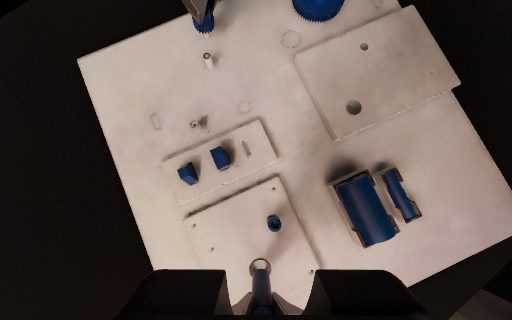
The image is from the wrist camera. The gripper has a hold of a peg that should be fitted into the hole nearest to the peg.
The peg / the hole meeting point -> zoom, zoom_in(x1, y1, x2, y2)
zoom_in(200, 220, 300, 320)
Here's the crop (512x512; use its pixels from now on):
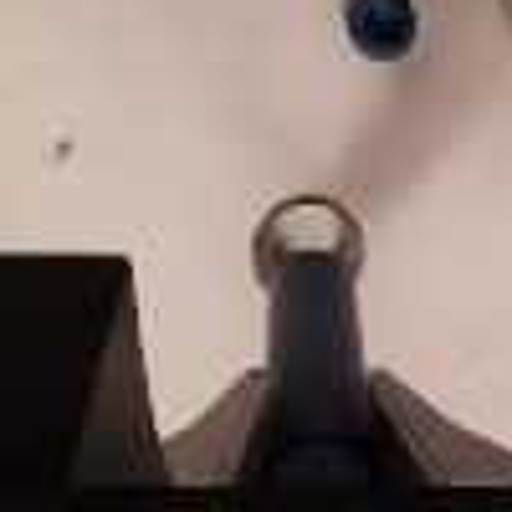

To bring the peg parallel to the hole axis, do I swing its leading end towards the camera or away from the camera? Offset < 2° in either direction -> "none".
none

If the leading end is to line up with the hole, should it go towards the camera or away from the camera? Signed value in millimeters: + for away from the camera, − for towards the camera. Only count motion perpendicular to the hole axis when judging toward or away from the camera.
2

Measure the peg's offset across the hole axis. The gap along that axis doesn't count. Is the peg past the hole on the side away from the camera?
No
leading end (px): (312, 294)
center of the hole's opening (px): (309, 254)
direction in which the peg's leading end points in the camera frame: [0.01, 0.11, 0.99]
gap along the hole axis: 19 mm
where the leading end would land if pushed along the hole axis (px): (309, 244)
